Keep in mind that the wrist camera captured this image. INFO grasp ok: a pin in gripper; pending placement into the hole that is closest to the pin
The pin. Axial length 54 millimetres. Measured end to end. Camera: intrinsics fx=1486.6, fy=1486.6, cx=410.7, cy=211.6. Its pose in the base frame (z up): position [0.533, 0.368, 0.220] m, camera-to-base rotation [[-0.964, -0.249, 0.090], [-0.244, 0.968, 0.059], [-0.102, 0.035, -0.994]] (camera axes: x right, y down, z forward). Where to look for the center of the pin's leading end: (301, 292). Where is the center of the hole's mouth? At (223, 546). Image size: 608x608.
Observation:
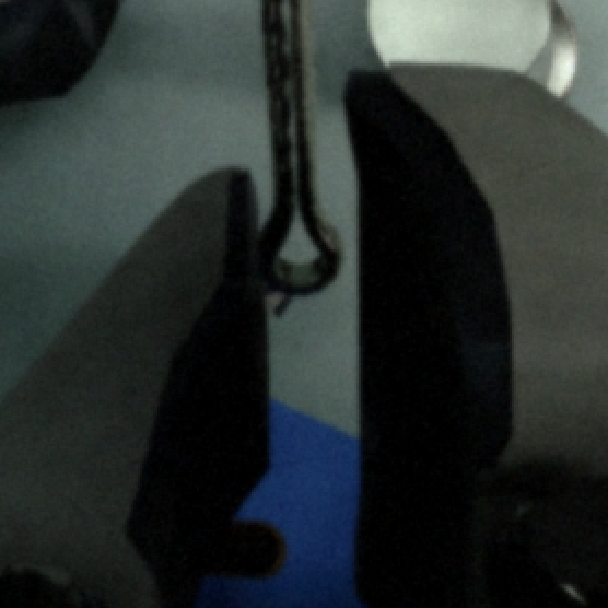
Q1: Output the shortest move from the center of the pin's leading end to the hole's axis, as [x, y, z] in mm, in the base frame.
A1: [3.1, 1.4, 2.5]
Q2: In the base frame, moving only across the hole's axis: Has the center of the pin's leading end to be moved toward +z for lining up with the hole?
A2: Yes
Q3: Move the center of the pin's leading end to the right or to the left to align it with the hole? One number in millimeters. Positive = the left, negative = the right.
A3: 3.6
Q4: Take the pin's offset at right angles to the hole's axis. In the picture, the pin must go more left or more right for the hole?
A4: More left
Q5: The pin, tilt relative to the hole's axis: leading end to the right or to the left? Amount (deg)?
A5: Right, 9.8°
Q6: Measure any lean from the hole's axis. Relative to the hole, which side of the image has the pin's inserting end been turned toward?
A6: Right
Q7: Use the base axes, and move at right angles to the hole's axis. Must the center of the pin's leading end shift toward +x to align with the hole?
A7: Yes
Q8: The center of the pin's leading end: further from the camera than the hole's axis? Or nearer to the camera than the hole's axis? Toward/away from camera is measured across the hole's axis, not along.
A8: Further
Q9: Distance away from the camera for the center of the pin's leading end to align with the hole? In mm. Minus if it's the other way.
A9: -2.2
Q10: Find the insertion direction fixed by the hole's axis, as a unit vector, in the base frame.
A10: [0.00, 0.88, -0.48]
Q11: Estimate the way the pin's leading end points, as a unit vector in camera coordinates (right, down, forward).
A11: [0.00, 0.85, 0.53]
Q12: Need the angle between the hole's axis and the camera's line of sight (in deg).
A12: 44.6°
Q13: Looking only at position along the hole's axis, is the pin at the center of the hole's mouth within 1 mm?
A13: No
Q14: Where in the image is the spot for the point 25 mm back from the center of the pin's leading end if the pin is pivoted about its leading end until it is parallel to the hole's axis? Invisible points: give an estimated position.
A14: (341, 38)
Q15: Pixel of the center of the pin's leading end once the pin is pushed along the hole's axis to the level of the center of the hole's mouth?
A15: (262, 535)
